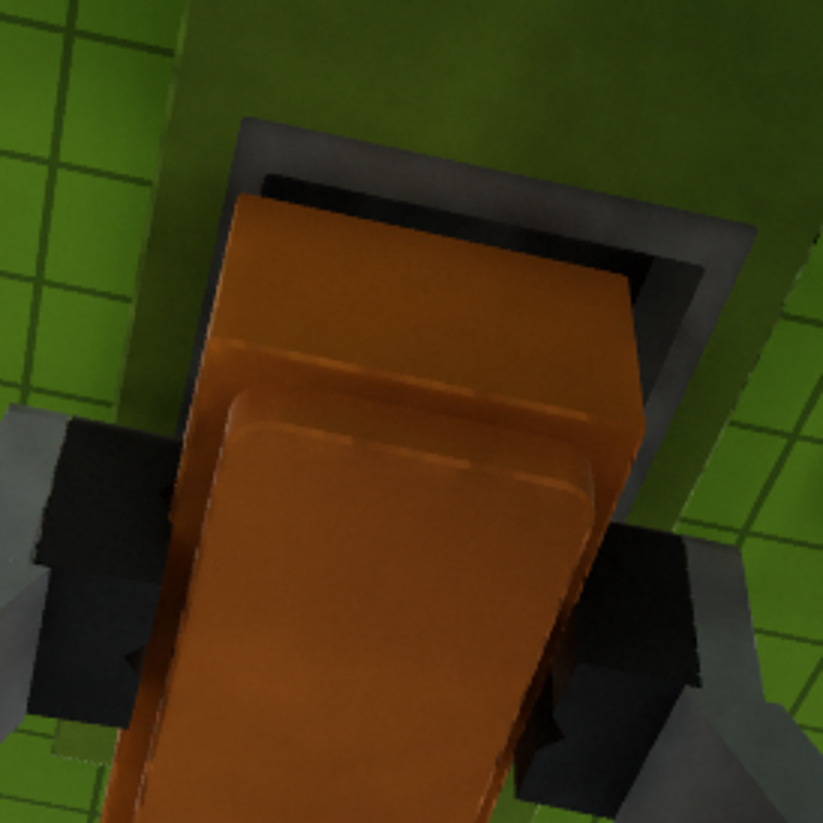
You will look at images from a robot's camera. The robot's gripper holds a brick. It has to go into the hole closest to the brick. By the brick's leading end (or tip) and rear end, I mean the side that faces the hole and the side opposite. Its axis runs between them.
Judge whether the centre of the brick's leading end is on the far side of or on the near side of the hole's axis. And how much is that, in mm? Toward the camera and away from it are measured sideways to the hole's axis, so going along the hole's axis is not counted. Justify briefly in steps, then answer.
Leading end at (349, 523), hole at (395, 497)
Gap along the axis ≈ 5.6 mm
Pushed straight in, it lands at (354, 476)
Its miss has a component of 17.2 px to the near side
Scale that way ≈ 7.46 px/mm
Offset = 17.2 / 7.46 = 2.3 mm
Answer: 2.3 mm to the near side
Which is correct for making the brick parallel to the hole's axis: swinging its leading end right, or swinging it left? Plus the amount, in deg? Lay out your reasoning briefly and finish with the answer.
Leading end at (349, 523)
20 mm back along its center line: (334, 697)
If it were straight, that would be at (328, 714)
The difference has a component of 4.8 px right
At about 12.6 px/mm, that's 4.8 / 12.6 = 0.4 mm
Its rear end leans asin(0.4 / 20) = 1° that way, so its leading end points left
Answer: 1° right
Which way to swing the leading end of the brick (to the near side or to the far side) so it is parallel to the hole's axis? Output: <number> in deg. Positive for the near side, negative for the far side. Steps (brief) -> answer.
If it were straight, the brick would be seen about 49° from end-on
It's seen about 43° from end-on
Its rear end leans 49 - 43 = 6° to the near side, so its leading end points to the far side
Answer: 6
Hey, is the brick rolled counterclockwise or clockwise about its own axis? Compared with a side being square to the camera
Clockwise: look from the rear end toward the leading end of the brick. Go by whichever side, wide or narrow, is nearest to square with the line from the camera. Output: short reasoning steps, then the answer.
Across its leading end, its midline runs from (172, 487) to (523, 558)
Square to the camera, that would run from (170, 507) to (528, 538)
So it's rolled about 9° clockwise
Answer: clockwise
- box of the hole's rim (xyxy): [150, 172, 706, 746]
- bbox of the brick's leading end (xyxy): [119, 189, 630, 789]
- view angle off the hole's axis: 48°
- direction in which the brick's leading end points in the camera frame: [0.06, -0.54, 0.84]
